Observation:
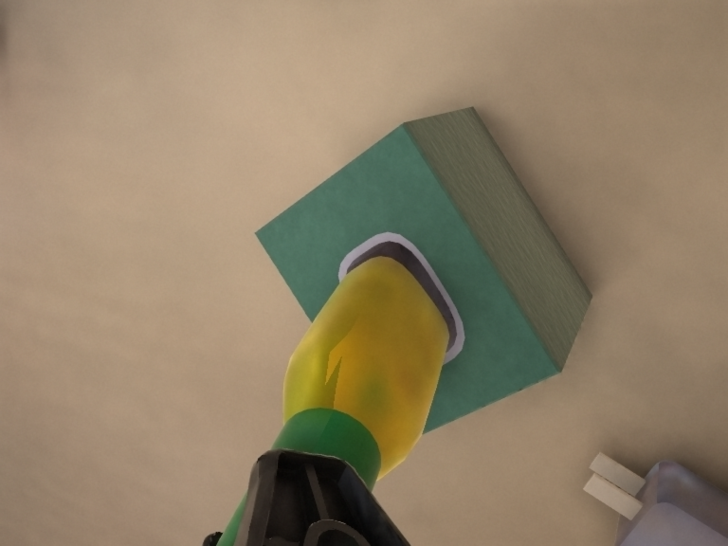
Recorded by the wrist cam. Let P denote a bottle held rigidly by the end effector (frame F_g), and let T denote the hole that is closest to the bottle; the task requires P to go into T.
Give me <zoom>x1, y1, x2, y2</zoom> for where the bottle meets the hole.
<zoom>190, 120, 560, 490</zoom>
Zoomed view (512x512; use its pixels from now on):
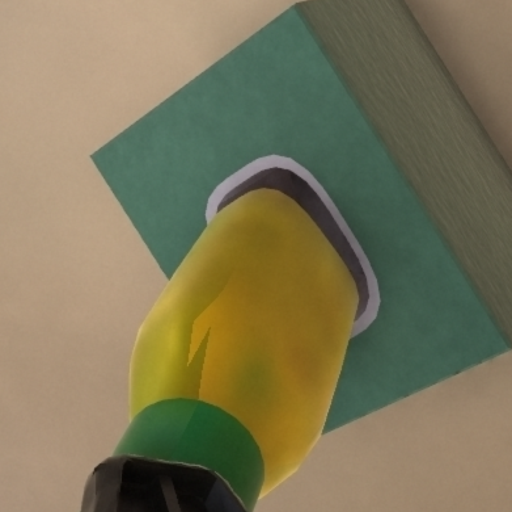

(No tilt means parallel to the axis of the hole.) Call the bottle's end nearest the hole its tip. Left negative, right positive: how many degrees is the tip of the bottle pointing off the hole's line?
-10°

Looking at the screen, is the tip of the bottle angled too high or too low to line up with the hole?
Too high

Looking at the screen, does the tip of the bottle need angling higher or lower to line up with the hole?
Lower

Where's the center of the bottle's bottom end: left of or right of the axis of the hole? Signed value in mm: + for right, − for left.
0.6
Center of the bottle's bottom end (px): [284, 263]
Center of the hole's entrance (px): [290, 256]
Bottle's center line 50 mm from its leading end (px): [207, 432]
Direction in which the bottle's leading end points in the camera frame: [0.24, -0.39, 0.89]
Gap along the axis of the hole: 4.3 mm
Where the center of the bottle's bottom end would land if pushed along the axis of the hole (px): [293, 255]
